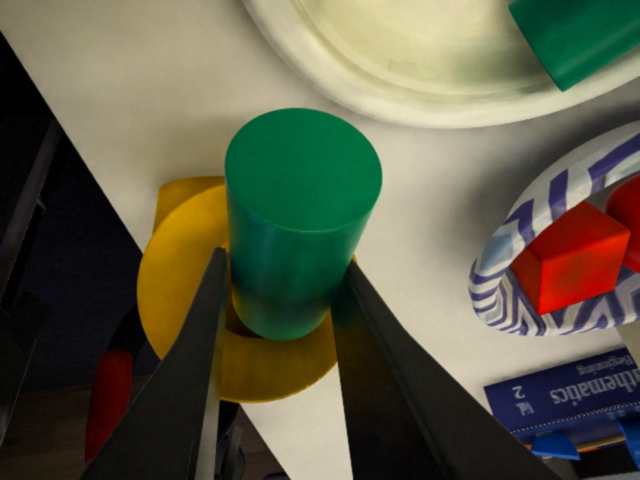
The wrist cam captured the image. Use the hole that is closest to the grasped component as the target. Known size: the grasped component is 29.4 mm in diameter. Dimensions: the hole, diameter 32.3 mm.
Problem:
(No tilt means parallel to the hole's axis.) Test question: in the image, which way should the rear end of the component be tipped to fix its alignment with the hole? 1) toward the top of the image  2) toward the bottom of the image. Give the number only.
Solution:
2
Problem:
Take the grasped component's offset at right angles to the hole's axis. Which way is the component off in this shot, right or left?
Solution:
It's off to the right.
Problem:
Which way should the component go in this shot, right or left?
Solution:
It should go left.
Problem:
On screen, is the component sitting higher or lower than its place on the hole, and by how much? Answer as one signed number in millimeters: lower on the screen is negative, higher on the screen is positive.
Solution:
-3.1 mm
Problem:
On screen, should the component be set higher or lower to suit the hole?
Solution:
higher
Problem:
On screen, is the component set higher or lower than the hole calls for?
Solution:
lower
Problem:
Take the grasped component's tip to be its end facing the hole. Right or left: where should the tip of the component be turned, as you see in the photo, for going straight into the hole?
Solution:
left
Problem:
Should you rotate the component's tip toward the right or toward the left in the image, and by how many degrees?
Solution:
Toward the left, 7.3°
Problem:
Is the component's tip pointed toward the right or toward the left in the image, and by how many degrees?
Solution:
Toward the right, 7.3°
